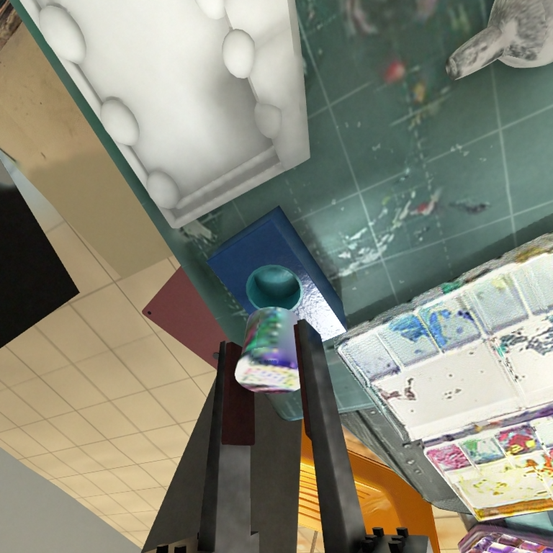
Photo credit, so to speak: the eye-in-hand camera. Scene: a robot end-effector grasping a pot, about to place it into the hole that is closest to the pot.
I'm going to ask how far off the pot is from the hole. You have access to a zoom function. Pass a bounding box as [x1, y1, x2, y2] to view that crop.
[180, 230, 350, 400]
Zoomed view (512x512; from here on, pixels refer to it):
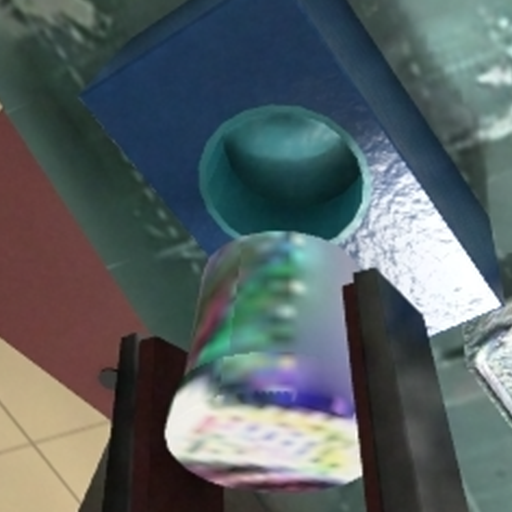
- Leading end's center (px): [282, 281]
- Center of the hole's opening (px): [283, 184]
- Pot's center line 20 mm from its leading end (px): [277, 384]
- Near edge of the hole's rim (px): [300, 114]
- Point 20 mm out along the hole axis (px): [268, 240]
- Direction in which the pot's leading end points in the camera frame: [0.03, -0.70, 0.72]
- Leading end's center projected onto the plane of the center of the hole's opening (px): [297, 215]
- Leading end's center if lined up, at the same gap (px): [266, 247]
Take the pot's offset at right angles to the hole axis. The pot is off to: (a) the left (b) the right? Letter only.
b
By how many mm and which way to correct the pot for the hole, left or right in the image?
4 mm left
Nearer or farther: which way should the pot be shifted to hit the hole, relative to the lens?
Nearer
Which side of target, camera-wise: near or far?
Far.
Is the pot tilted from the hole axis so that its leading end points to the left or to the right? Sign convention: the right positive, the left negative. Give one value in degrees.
-9
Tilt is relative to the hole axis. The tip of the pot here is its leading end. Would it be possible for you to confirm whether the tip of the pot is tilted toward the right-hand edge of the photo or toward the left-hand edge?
It is tilted toward the left-hand edge.
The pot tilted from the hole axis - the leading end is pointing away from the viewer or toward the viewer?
Toward
